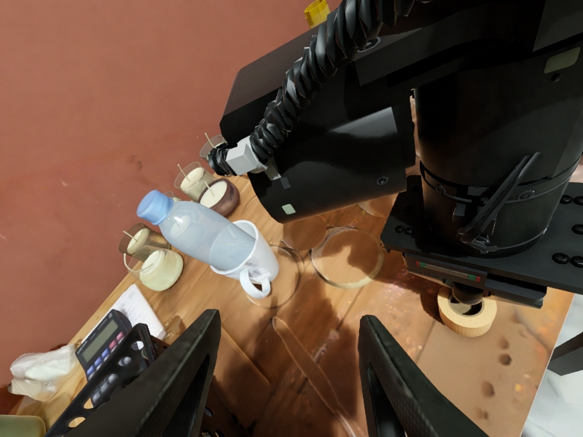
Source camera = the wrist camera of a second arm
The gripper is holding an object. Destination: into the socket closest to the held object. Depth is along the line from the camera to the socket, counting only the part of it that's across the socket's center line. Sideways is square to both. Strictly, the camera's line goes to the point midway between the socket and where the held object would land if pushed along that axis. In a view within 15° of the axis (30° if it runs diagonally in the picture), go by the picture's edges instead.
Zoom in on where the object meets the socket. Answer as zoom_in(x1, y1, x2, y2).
zoom_in(410, 250, 510, 350)
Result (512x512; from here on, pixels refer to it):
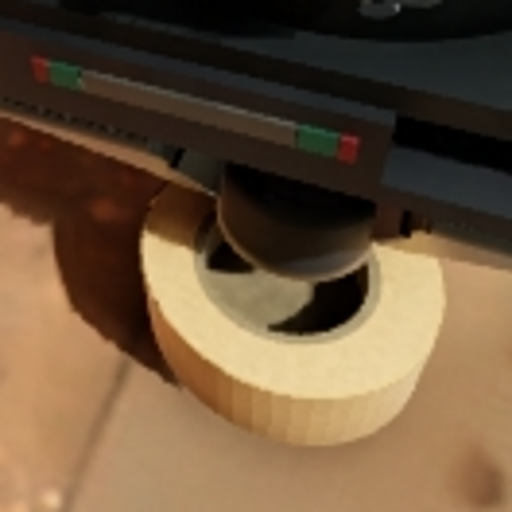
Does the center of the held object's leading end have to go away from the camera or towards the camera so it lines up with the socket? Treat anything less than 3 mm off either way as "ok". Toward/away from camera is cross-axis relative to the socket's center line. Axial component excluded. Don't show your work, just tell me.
towards
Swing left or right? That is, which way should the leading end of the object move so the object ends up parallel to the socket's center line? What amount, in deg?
1° right
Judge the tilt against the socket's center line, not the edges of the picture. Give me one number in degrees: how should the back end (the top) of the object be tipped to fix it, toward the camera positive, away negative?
+8°
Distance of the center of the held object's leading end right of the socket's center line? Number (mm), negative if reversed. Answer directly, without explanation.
0.8
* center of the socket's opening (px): (283, 265)
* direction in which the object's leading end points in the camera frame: [0.40, 0.65, 0.65]
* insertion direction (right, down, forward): [0.47, 0.53, 0.70]
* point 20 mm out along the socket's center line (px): (287, 228)
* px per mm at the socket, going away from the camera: 5.7
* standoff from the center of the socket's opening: 2.7 mm
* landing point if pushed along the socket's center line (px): (293, 226)
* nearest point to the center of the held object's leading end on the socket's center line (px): (284, 260)
